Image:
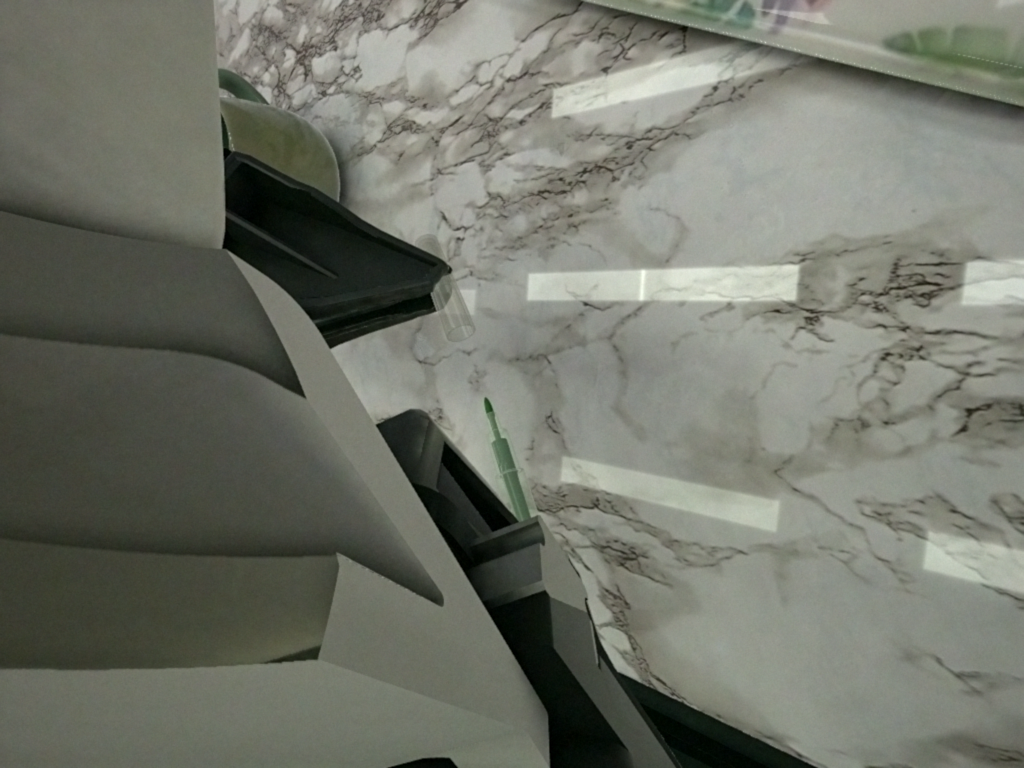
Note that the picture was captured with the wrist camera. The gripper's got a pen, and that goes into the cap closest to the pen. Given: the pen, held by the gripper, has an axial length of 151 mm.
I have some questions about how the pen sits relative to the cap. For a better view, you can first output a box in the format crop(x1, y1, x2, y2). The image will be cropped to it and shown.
crop(370, 310, 560, 500)
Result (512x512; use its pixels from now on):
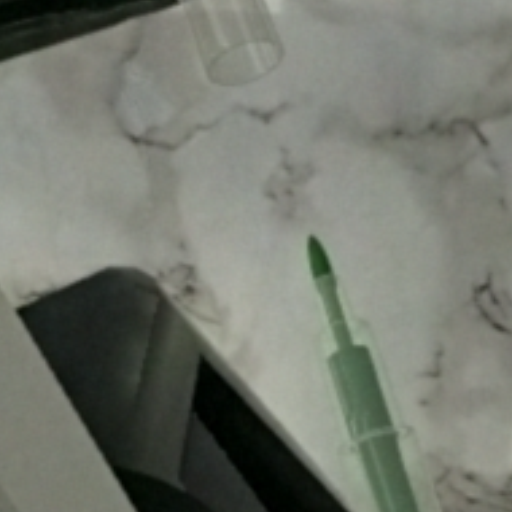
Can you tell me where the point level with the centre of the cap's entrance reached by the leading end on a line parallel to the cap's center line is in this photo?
[252, 87]
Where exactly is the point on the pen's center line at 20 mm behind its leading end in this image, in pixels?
[357, 385]
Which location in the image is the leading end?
[310, 234]
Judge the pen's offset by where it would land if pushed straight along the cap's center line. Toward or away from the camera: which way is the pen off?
Away from the camera
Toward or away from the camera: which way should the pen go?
Toward the camera
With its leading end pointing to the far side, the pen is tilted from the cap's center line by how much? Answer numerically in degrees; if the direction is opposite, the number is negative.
0
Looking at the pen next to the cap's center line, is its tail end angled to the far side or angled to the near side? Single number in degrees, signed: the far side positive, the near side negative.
0
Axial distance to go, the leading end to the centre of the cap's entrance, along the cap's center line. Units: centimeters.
2.21 cm
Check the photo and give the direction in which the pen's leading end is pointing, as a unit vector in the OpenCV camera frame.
[-0.29, -0.87, 0.39]
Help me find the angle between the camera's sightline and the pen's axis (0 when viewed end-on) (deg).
68°
